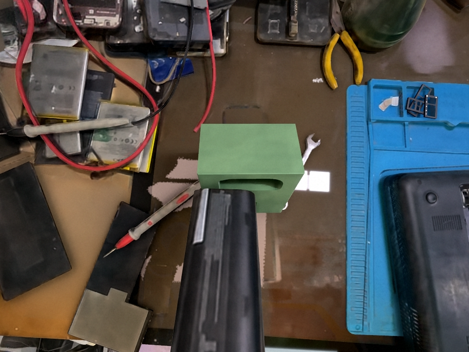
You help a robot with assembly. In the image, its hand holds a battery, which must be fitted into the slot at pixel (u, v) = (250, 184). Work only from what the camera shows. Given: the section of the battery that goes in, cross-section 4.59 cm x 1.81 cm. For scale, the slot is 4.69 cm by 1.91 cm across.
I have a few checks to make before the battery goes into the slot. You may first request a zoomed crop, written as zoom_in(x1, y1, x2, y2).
zoom_in(120, 132, 340, 352)
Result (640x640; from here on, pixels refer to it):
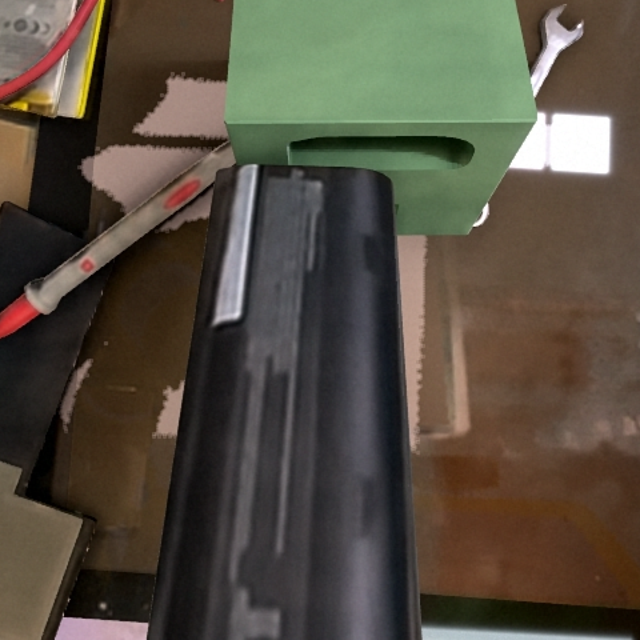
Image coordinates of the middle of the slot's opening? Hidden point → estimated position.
[381, 154]
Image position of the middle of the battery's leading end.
[306, 183]
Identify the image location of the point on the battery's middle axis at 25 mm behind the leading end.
[302, 272]
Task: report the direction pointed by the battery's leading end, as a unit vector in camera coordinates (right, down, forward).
[0.01, -0.79, 0.62]
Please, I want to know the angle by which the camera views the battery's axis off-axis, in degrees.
57
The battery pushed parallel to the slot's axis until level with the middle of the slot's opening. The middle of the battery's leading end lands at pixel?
[306, 171]
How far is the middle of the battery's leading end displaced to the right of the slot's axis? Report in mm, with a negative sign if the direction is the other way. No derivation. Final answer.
-19.3
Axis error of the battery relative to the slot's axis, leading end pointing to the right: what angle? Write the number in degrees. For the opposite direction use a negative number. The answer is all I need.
1
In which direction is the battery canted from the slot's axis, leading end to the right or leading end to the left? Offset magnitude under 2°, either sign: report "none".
none
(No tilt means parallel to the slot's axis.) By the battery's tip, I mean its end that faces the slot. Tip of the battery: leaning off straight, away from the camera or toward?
Away
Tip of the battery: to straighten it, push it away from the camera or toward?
Toward
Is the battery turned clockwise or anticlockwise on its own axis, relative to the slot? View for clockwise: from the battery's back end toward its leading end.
Clockwise
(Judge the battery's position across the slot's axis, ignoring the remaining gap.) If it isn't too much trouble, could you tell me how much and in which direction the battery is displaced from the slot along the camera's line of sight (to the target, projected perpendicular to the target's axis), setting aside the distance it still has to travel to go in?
9.3 mm away from the camera
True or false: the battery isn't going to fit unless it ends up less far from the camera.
True
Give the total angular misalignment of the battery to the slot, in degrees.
9
